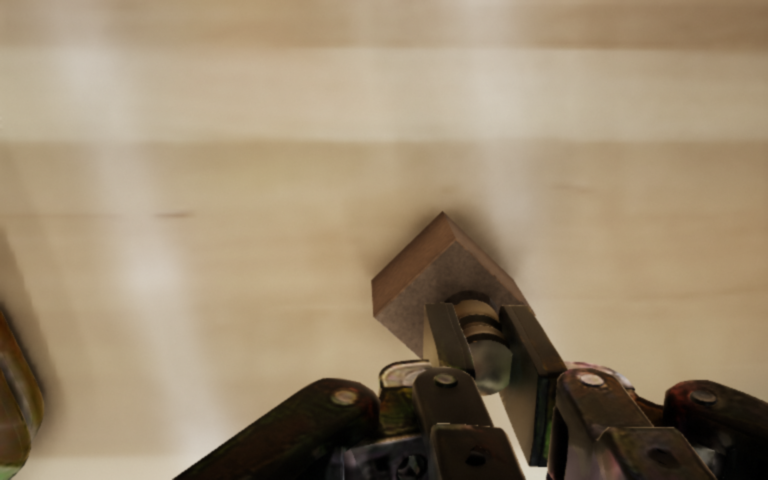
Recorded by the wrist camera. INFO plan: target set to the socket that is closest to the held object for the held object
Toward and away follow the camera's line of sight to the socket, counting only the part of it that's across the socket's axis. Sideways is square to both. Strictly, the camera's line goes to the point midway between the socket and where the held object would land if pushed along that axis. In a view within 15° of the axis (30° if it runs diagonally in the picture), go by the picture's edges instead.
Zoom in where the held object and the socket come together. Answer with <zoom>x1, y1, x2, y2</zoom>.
<zoom>360, 220, 520, 380</zoom>
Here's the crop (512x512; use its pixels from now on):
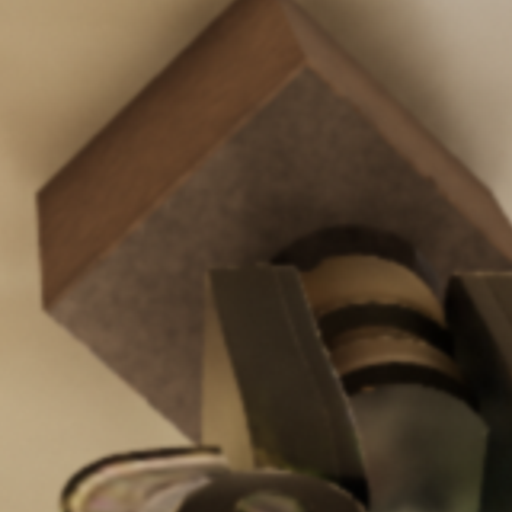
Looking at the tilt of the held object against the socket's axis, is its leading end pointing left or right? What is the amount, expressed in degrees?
right, 1 degree
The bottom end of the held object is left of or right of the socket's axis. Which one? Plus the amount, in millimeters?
left, 0.4 mm
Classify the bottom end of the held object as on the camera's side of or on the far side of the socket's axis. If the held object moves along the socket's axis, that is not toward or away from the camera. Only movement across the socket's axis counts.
camera's side
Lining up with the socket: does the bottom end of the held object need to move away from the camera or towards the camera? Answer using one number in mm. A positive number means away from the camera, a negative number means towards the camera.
+2.0
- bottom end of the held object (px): [348, 336]
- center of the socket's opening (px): [346, 317]
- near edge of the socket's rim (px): [312, 231]
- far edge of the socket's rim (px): [378, 401]
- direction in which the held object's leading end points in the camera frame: [-0.03, -0.32, 0.95]
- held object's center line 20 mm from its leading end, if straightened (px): [392, 450]
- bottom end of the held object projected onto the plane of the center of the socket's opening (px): [333, 298]
